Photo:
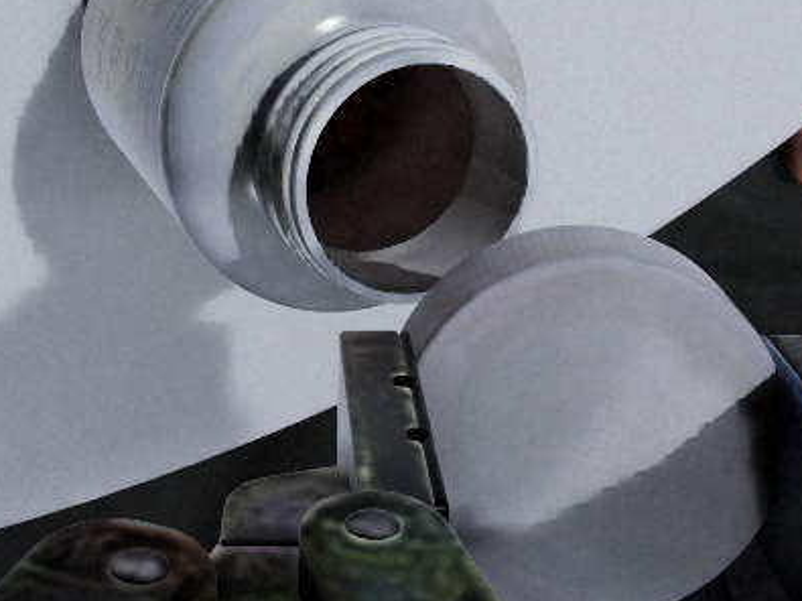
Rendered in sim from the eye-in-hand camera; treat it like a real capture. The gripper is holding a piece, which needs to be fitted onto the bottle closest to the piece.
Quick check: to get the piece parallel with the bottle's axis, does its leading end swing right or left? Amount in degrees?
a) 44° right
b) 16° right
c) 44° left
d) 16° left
d
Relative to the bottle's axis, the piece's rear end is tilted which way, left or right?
Left
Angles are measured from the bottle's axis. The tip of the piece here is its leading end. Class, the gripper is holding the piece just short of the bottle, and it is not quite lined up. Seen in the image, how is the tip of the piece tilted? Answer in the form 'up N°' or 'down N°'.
down 2°
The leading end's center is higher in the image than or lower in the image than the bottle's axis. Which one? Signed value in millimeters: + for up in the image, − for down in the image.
-12.5
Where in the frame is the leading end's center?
(569, 404)
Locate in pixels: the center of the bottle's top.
(419, 180)
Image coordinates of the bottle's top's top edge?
(423, 49)
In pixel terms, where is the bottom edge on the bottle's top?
(415, 305)
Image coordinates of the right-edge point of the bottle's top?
(541, 170)
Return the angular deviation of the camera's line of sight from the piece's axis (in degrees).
25
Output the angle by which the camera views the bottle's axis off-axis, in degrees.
28
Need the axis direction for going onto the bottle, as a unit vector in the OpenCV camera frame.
[-0.27, -0.24, 0.93]
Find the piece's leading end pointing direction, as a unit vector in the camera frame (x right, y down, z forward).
[0.01, -0.21, 0.98]
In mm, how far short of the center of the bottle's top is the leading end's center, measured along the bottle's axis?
42.9 mm
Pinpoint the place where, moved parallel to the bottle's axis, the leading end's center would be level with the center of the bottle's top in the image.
(415, 271)
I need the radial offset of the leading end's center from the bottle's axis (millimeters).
12.5
